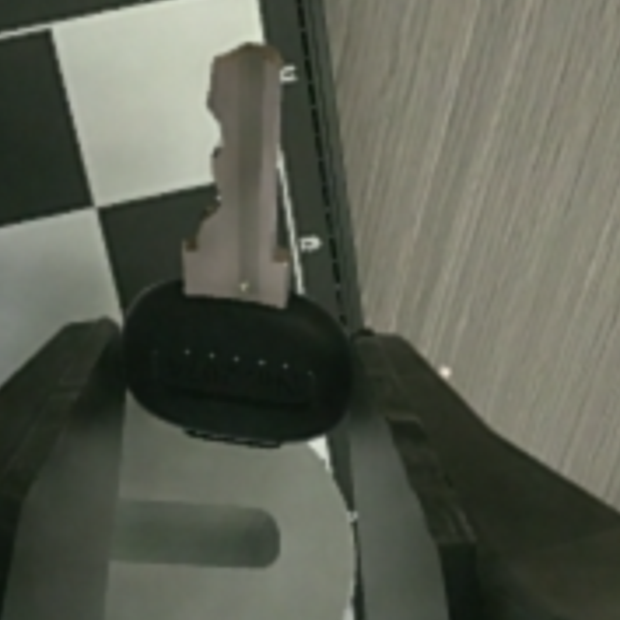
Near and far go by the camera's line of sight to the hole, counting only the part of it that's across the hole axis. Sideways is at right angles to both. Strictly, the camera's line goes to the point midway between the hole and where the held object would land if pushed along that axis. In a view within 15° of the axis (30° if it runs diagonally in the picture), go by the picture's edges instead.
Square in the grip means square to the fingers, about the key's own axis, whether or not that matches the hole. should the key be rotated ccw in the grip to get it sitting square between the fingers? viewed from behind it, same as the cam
yes
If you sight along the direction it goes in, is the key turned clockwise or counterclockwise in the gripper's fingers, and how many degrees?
Clockwise, 9.3 degrees
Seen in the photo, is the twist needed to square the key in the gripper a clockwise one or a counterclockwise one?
It's a counterclockwise twist.
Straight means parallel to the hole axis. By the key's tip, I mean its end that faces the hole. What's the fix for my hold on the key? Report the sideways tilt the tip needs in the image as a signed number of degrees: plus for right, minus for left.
-11.9°
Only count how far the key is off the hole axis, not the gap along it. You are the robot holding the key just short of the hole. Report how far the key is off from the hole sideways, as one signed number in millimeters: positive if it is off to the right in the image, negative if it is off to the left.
+1.6 mm
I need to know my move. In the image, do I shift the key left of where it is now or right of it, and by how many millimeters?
Left of it, 1.6 mm
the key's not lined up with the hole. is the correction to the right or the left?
to the left
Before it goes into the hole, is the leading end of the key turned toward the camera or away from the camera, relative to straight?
away
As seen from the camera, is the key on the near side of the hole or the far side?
far
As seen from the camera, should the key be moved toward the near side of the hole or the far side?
near
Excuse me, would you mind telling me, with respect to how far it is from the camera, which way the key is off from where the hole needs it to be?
Too far from the camera
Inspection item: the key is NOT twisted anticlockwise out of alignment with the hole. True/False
True
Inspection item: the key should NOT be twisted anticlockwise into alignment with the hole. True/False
False
